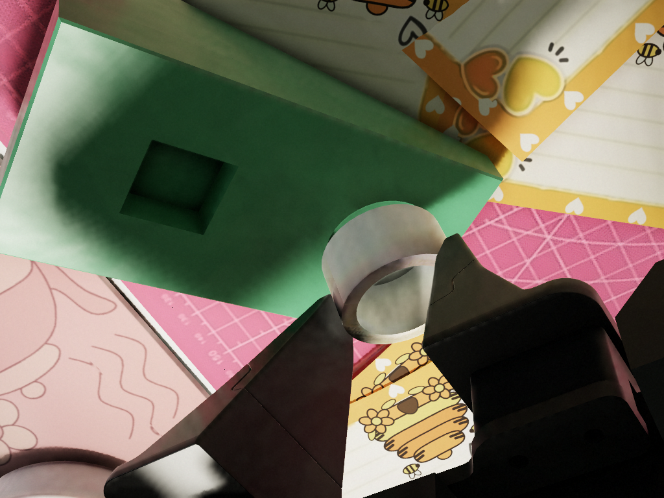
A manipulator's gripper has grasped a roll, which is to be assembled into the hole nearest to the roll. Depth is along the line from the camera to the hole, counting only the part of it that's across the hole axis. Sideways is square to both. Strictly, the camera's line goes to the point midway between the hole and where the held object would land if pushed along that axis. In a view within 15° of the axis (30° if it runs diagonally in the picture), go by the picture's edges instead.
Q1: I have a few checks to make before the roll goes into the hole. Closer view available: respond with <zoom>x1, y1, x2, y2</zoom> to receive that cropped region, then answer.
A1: <zoom>230, 20, 530, 320</zoom>
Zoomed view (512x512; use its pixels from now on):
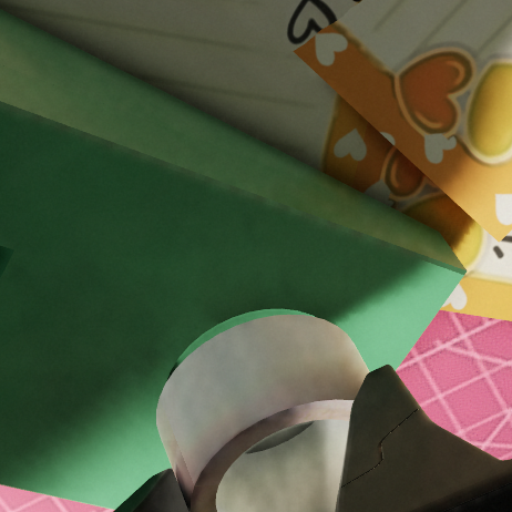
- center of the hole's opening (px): (256, 387)
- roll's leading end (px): (259, 395)
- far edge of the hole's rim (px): (284, 448)
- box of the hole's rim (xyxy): [163, 308, 347, 459]
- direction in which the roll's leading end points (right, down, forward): [-0.28, -0.69, 0.66]
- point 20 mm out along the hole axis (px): (289, 459)
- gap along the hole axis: 23 mm
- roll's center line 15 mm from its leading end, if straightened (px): (287, 456)
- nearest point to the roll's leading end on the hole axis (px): (294, 469)
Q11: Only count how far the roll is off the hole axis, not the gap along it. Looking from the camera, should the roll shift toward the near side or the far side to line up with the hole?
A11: Far side
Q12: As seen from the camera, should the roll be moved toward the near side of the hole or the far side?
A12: far
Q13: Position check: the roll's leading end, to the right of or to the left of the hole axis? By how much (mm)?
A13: 0 mm
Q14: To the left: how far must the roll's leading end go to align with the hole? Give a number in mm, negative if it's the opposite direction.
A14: 0
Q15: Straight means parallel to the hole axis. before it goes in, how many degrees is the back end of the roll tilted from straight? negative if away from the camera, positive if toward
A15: -6.6°
